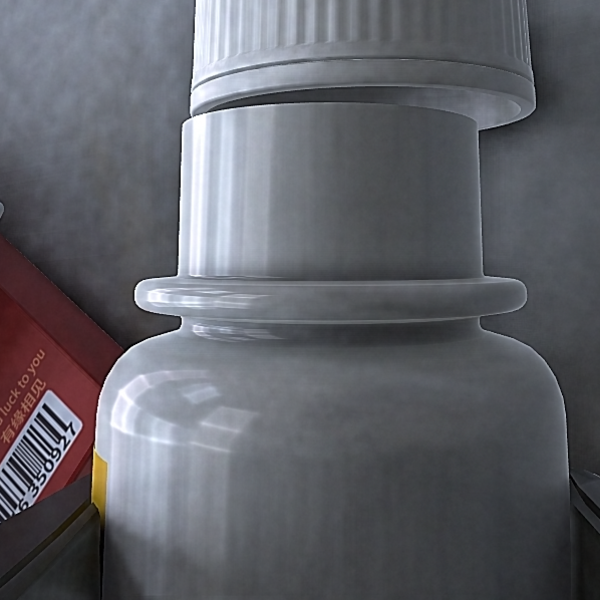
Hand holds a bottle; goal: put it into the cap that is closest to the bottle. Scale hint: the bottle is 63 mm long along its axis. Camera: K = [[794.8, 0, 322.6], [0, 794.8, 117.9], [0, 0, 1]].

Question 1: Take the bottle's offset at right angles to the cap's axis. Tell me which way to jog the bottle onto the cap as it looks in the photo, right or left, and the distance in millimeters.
Right, 2.9 millimeters
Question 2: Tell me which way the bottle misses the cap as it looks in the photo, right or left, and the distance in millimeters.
Left, 2.9 millimeters
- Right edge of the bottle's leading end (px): [476, 128]
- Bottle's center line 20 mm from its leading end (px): [330, 373]
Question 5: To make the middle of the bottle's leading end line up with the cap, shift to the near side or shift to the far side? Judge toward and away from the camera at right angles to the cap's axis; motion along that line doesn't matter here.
Far side
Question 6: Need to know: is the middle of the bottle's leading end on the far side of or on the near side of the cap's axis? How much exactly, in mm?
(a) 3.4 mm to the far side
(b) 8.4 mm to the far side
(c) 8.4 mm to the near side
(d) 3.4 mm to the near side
c
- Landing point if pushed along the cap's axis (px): [329, 102]
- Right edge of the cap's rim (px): [518, 115]
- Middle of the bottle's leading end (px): [329, 129]
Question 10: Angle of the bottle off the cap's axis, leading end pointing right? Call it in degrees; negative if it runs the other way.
0.6
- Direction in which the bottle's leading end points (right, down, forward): [0.00, -0.99, 0.17]
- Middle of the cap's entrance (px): [361, 117]
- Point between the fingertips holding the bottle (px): [333, 546]
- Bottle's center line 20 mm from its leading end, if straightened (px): [333, 373]
